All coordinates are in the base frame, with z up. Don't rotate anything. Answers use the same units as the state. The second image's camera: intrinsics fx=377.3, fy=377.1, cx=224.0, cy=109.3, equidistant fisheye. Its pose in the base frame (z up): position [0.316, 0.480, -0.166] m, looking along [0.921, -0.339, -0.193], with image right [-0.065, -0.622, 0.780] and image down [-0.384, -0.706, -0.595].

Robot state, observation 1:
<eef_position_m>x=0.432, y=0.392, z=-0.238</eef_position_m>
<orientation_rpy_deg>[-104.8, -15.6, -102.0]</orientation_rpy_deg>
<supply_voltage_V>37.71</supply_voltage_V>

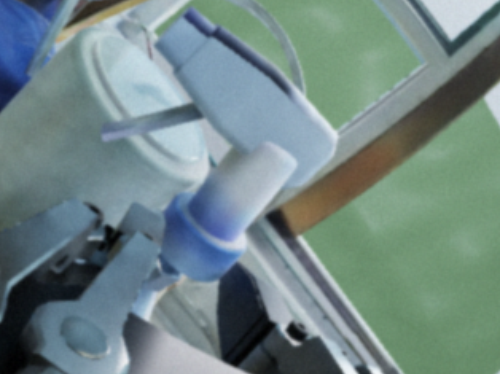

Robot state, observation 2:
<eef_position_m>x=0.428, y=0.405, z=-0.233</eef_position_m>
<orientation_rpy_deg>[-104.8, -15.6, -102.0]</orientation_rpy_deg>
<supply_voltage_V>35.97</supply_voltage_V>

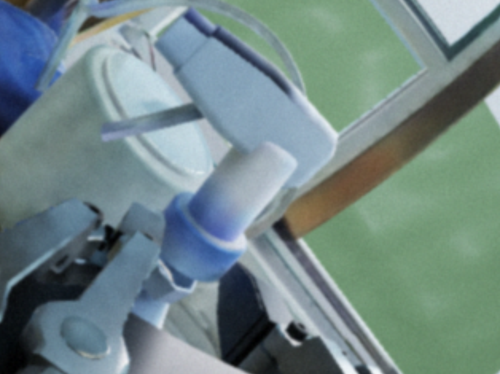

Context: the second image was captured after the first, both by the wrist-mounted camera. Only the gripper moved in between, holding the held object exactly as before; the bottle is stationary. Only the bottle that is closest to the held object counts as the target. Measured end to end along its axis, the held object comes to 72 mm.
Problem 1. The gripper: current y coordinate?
0.405
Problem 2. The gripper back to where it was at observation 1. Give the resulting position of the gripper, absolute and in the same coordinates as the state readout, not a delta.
x=0.432, y=0.392, z=-0.238
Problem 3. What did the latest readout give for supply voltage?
35.97 V
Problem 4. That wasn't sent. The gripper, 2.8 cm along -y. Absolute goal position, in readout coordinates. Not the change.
x=0.428, y=0.377, z=-0.233
